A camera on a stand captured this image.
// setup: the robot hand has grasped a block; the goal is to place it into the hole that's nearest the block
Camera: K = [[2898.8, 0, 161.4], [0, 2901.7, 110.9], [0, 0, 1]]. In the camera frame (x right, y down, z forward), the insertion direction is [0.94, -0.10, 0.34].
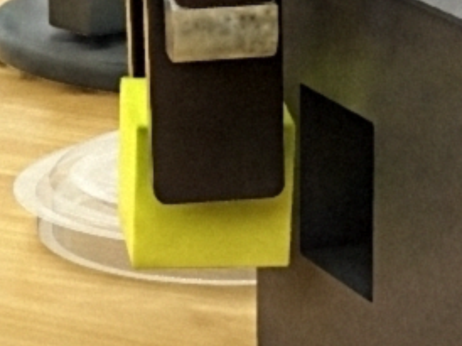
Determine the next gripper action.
Swing the block's tail end 5 deg down in the image and 13 deg towards the camera, pivoting on its leading end. Roll it 6 deg counterclockwise, as seen from its tail end. Shift the block 4.6 mm down in the image and 11.6 mm towards the camera. Then push it straight in.
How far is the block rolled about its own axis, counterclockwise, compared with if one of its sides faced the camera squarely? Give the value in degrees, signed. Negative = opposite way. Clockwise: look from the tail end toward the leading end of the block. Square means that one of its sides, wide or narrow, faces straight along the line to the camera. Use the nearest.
-21
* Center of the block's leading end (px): (280, 169)
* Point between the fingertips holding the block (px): (211, 159)
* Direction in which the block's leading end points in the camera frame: [0.99, -0.01, 0.12]
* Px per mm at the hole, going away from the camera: 2.3
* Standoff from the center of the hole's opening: 4.6 mm
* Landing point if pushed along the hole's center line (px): (305, 166)
